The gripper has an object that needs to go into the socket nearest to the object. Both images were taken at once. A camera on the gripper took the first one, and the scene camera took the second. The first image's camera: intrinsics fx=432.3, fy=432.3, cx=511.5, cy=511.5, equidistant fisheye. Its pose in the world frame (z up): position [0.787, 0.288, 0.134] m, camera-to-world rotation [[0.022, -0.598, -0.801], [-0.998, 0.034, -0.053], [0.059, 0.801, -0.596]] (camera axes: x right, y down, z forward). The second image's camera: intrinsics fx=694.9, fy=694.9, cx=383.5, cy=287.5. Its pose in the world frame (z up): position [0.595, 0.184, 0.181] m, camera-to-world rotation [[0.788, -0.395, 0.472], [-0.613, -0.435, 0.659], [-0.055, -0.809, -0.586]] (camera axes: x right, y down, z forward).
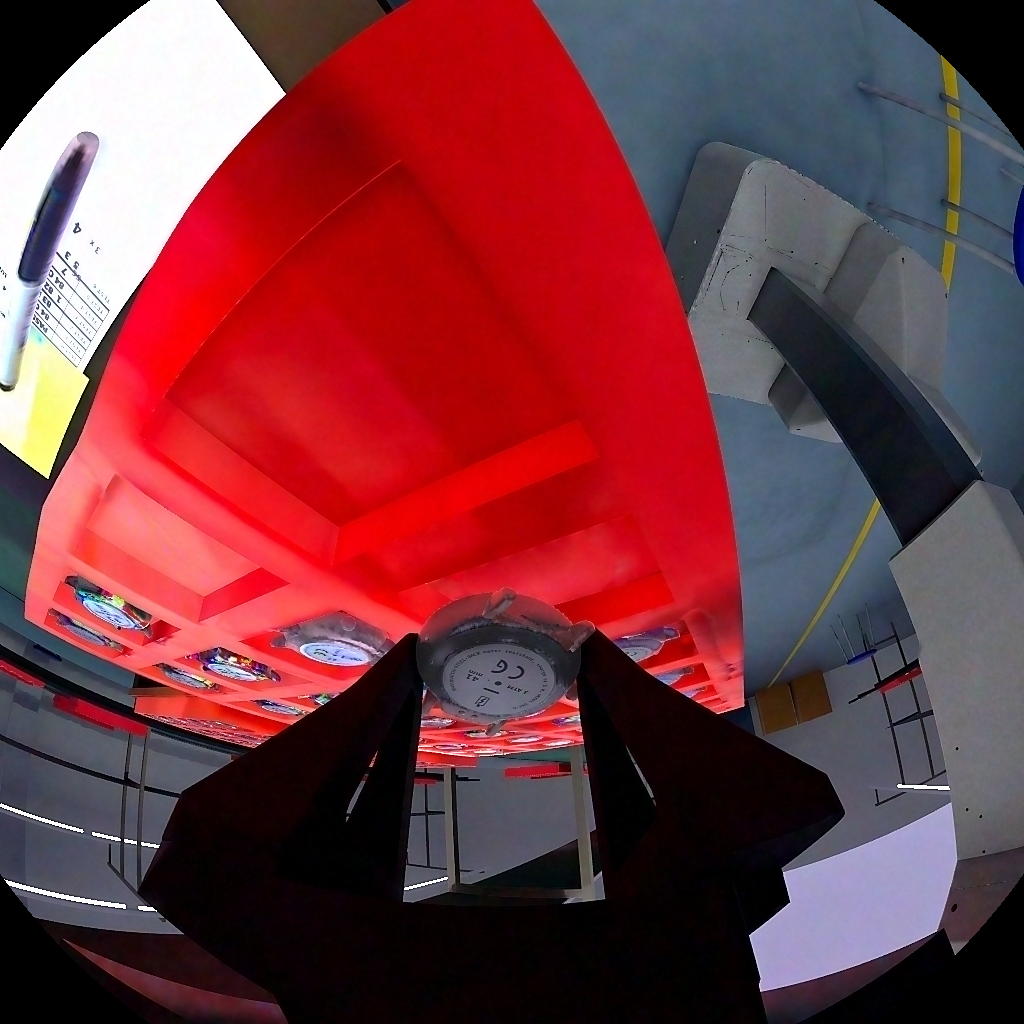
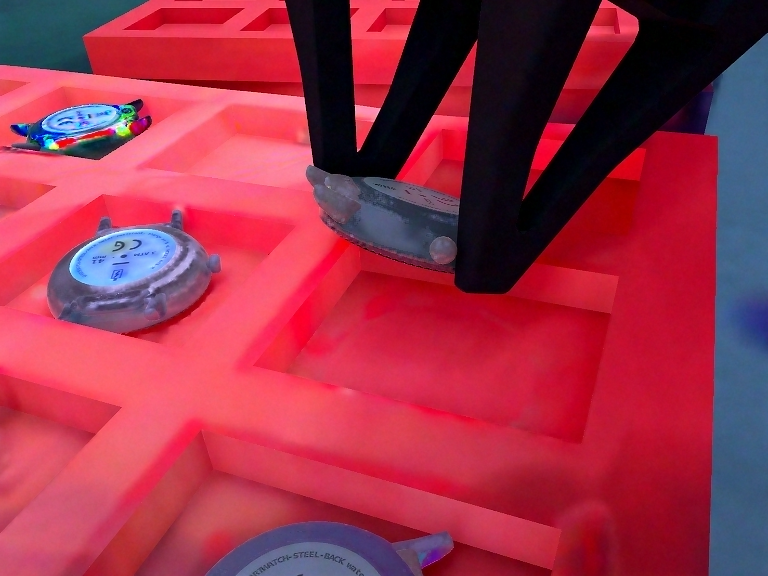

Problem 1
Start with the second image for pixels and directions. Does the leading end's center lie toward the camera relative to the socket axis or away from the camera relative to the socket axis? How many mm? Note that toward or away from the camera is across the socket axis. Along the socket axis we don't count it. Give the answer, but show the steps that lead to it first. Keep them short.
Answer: The second image: leading end at [409, 243], socket at [447, 319]
The first image: leading end at [498, 650], socket at [542, 601]
Let g be the gap along the axis, d the offset away from the second image's camera, and s the offset to the right in the second image
s ≈ -8.0 mm
In the second image it looks 17.0 mm out along the axis: 0.78 g + 0.62 d + 0.02 s = 17.0
In the first image it looks 11.9 mm out along the axis: 0.91 g - 0.3 d - 0.28 s = 11.9
Solving: g = 14.0 mm, d = 10.1 mm
Answer: Away, 10.1 mm

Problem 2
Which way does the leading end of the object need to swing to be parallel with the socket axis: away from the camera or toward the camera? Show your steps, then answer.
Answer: If it were straight, the object would be seen about 58° from end-on
It's seen about 77° from end-on
Its tail end leans 77 - 58 = 19° away from the camera, so its leading end points toward the camera
Answer: Away

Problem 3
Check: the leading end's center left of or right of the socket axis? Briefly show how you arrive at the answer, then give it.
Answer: Leading end at [409, 243], socket at [447, 319]
Gap along the axis ≈ 14.0 mm
Pushed straight in, it lands at [411, 293]
Its miss has a component of 34.6 px left
Scale that way ≈ 4.36 px/mm
Offset = 34.6 / 4.36 = 7.9 mm
Answer: Left

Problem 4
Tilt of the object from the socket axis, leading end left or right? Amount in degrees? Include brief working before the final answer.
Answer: Leading end at [409, 243]
10 mm back along its center line: [422, 200]
If it were straight, that would be at [408, 204]
The difference has a component of 13.9 px right
At about 4.59 px/mm, that's 13.9 / 4.59 = 3.0 mm
Its tail end leans asin(3.0 / 10) = 17° that way, so its leading end points left
Answer: Left, 17°
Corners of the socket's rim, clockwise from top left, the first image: [382, 596], [631, 511], [677, 599], [490, 650]
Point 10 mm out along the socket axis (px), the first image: [545, 634]
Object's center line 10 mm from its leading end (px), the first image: [498, 679]
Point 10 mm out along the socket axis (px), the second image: [446, 282]
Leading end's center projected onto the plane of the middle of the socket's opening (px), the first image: [496, 603]

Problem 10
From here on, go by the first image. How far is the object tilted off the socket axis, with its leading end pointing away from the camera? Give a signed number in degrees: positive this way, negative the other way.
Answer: 26

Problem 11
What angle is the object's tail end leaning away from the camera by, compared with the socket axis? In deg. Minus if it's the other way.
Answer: -26
